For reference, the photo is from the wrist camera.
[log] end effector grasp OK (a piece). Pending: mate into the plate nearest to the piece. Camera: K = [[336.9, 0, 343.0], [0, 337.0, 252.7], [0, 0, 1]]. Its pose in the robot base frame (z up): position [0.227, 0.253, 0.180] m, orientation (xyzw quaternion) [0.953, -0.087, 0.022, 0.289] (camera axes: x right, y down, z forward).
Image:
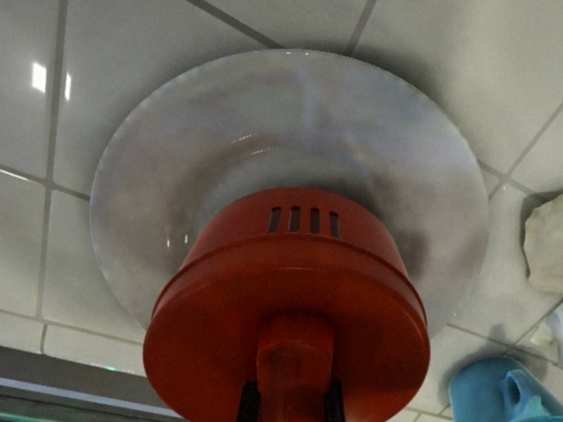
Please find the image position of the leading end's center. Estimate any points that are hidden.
(300, 284)
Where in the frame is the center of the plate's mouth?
(298, 268)
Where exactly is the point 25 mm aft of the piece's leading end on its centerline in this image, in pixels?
(298, 315)
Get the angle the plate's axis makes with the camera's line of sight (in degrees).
36
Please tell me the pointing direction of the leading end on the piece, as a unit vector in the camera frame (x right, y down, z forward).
[-0.07, -0.56, 0.83]
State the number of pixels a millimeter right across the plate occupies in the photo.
1.8
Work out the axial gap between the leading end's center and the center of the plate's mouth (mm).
2.4
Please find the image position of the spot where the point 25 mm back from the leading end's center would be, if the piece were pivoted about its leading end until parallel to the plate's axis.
(299, 315)
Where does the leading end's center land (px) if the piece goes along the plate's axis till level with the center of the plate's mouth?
(300, 282)
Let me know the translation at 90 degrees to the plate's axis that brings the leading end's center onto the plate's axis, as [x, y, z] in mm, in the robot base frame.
[1.2, 9.9, 0.0]
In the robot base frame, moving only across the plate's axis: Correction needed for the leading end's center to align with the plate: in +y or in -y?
+y
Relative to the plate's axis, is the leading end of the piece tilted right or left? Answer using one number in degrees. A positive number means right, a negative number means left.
1
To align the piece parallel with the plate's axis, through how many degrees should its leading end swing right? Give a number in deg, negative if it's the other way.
-1
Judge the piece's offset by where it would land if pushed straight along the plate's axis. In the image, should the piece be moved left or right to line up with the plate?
Left
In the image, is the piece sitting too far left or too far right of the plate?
Right
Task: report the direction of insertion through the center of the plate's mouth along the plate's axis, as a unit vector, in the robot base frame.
[0.00, 0.00, -1.00]
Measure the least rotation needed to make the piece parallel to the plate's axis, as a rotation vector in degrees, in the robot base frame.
[-1, 1, 0]
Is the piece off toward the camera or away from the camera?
away from the camera
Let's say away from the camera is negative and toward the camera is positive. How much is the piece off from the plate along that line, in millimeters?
-9.9 mm
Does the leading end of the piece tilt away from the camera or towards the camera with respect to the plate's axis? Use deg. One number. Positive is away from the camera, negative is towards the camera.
-1
